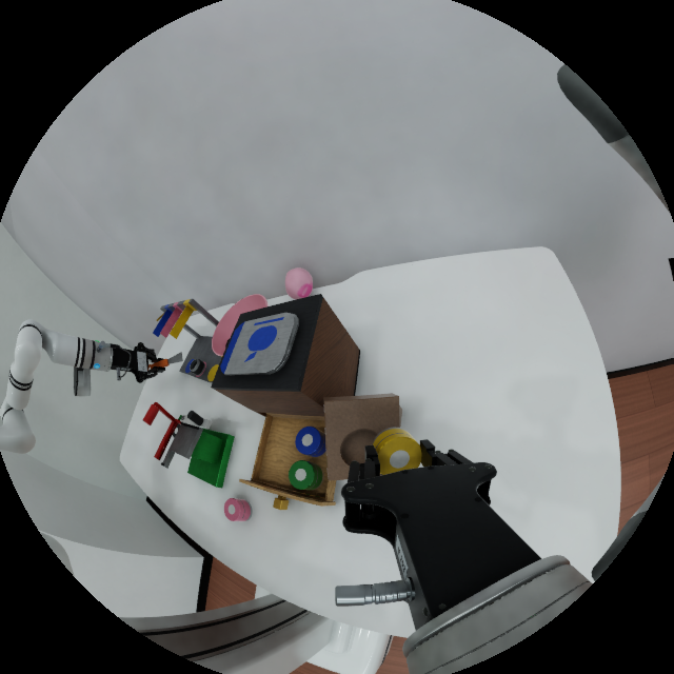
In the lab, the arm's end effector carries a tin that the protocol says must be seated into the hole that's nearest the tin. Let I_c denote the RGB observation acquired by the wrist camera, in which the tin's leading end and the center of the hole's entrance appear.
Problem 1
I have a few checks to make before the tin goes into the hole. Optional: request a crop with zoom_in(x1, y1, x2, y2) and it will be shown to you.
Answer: zoom_in(320, 350, 460, 490)
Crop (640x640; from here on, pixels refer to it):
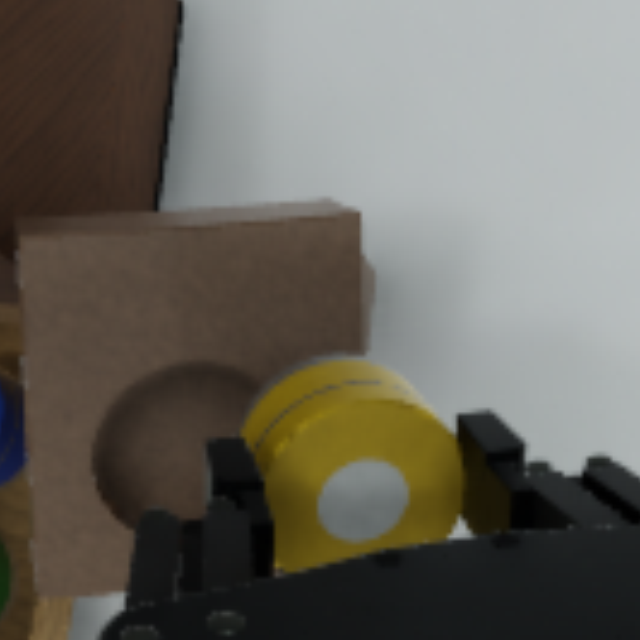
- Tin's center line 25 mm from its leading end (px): (360,496)

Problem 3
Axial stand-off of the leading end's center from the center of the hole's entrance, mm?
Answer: Unclear at this size: about 19 to 46 mm. A closer look would help.
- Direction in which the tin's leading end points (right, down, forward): [0.01, 0.05, 1.00]
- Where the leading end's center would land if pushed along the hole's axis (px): (287,397)
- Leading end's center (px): (331,443)

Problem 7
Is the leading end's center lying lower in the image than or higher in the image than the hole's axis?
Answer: Higher

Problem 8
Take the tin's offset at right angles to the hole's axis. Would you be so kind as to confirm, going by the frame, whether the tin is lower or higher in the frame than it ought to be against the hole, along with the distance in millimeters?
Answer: Higher, 12.4 mm
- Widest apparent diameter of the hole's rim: 201 px
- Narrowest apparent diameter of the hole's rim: 178 px
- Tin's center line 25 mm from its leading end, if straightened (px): (373,488)
